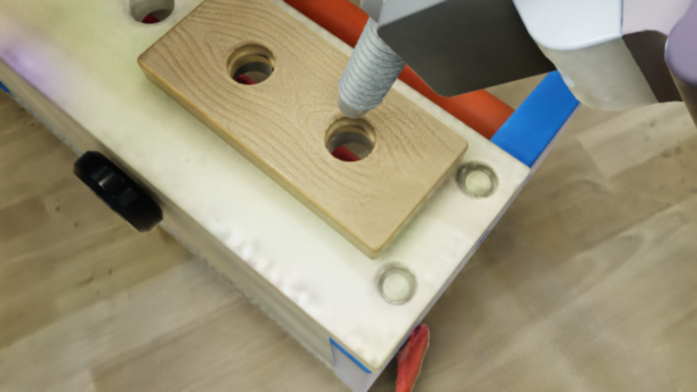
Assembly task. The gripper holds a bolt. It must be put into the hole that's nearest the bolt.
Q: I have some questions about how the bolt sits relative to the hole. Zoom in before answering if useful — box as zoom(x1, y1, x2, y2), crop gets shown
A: zoom(290, 20, 470, 200)
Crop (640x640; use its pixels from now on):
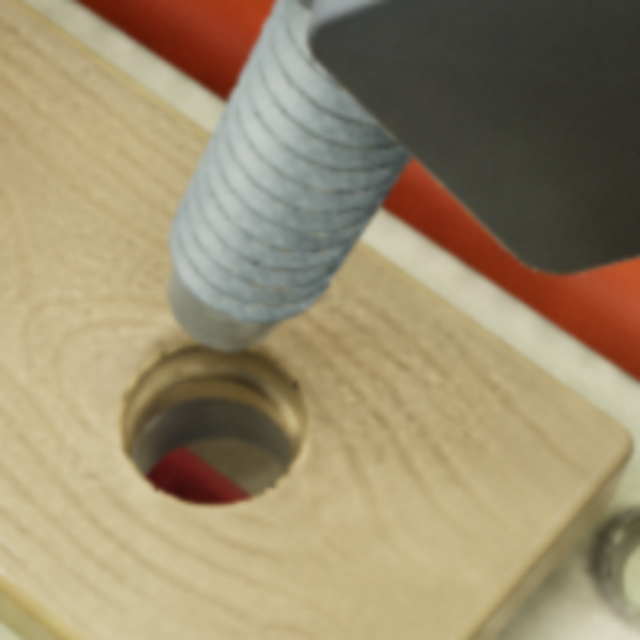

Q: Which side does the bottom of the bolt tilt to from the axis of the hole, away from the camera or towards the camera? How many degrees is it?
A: Away, 3°

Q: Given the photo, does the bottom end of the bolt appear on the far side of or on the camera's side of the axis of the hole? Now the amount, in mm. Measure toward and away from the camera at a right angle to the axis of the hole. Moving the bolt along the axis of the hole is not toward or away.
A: Far side, 4.2 mm

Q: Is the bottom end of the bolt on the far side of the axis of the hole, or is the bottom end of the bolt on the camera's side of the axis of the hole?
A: Far side
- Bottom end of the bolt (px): [222, 301]

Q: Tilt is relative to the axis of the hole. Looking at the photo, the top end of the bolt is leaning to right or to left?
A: right
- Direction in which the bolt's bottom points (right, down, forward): [-0.25, 0.31, 0.92]
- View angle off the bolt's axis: 31°
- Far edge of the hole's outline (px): [213, 341]
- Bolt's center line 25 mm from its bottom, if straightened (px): [225, 82]
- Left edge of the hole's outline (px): [120, 420]
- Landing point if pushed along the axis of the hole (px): [221, 372]
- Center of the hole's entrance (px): [212, 421]
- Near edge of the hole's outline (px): [211, 504]
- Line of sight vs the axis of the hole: 28°
